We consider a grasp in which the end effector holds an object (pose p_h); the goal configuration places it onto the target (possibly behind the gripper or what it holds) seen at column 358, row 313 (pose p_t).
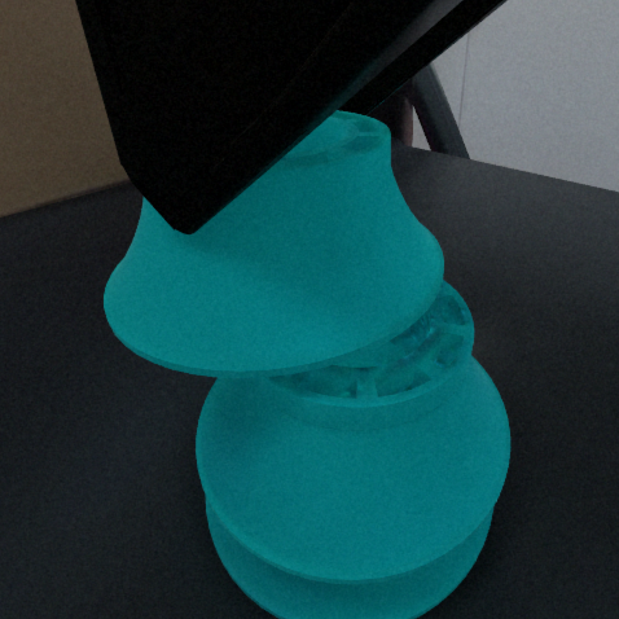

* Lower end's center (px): [284, 260]
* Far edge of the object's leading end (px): [291, 199]
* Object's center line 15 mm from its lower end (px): [276, 189]
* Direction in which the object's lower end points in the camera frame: [0.01, 0.89, 0.46]
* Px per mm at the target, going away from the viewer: 3.5
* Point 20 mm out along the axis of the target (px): [360, 214]
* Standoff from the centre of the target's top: 4.2 mm
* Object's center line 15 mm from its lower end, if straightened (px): [279, 190]
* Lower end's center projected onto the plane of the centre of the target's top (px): [285, 277]

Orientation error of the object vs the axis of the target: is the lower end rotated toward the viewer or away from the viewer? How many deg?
Toward, 1°

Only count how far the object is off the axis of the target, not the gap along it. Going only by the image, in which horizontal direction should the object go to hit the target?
Rightward

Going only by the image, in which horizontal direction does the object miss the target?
Leftward

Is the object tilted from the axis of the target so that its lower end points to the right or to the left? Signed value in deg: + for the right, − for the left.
3

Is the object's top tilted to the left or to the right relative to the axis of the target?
Left

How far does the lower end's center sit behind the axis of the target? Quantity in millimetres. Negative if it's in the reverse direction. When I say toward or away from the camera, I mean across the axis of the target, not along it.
12.5

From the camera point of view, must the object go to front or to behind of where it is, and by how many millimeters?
To front, 12.5 mm
